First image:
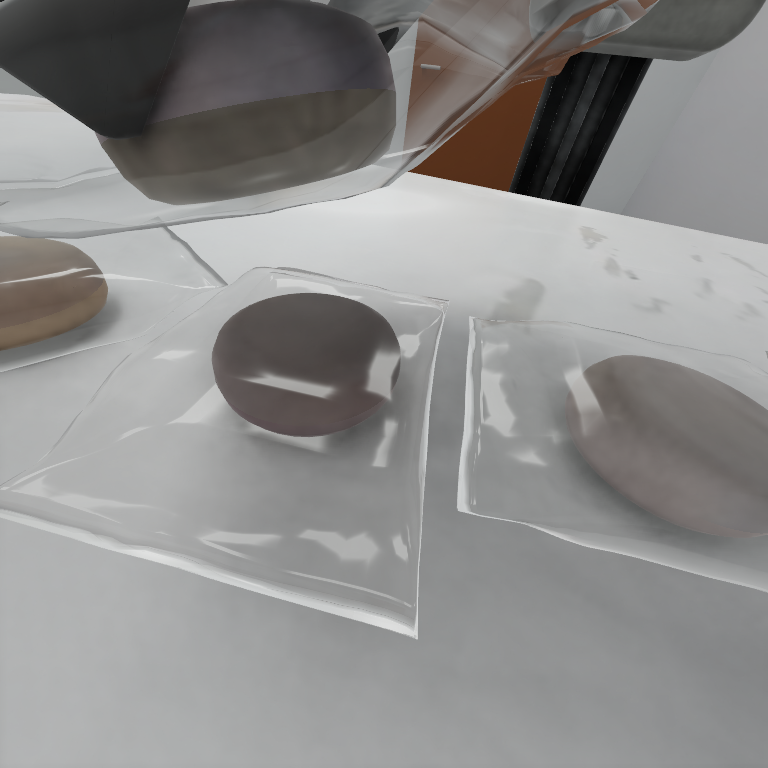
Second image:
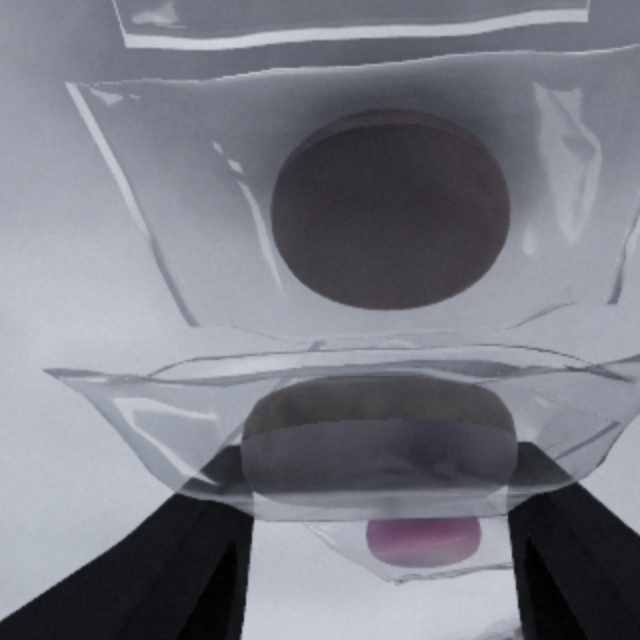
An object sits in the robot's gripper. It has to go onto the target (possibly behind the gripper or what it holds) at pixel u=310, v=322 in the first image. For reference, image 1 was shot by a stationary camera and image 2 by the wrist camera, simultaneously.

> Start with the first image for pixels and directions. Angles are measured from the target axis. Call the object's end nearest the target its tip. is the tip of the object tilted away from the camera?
no

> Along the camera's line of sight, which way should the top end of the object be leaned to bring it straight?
Toward the camera

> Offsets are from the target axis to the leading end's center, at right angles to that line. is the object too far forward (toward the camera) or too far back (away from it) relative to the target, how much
too far back, 5.6 mm

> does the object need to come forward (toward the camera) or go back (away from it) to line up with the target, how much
forward, 5.6 mm

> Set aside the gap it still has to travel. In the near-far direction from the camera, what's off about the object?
It's too far from the camera.

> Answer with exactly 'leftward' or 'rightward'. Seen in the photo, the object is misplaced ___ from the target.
leftward

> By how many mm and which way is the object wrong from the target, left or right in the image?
3.4 mm left

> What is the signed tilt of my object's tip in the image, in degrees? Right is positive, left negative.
13°

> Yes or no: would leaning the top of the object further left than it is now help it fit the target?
no

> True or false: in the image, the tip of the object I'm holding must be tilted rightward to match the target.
False
